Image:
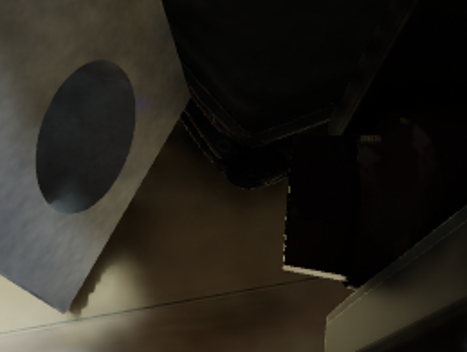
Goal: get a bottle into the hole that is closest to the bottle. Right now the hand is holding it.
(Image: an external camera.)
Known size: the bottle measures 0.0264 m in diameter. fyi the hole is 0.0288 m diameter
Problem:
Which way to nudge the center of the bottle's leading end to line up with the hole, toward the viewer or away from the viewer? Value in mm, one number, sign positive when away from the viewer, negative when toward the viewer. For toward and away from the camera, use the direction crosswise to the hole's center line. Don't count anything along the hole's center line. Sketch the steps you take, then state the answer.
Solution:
Leading end at [286, 202], hole at [91, 139]
Gap along the axis ≈ 32.7 mm
Pushed straight in, it lands at [93, 140]
Its miss has a component of 1.5 px away from the viewer
Scale that way ≈ 3.11 px/mm
Offset = 1.5 / 3.11 = 0.5 mm
Answer: -0.5

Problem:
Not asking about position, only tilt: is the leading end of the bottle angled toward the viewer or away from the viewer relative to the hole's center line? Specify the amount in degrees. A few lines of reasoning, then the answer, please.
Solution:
If it were straight, the bottle would be seen about 80° from end-on
It's seen about 91° from end-on
Its tail end leans 91 - 80 = 11° away from the viewer, so its leading end points toward the viewer
Answer: toward, 11°

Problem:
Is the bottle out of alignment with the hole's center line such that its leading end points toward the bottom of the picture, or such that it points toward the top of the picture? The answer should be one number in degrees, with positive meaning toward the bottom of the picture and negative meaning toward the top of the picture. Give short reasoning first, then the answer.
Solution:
Leading end at [286, 202]
10 mm back along its center line: [382, 212]
If it were straight, that would be at [379, 232]
The difference has a component of 20.0 px toward the top of the picture
At about 8.42 px/mm, that's 20.0 / 8.42 = 2.4 mm
Its tail end leans asin(2.4 / 10) = 14° that way, so its leading end points toward the bottom of the picture
Answer: +14

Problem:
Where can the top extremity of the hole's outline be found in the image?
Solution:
[116, 64]

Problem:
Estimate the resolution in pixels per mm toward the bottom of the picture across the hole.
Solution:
5.5
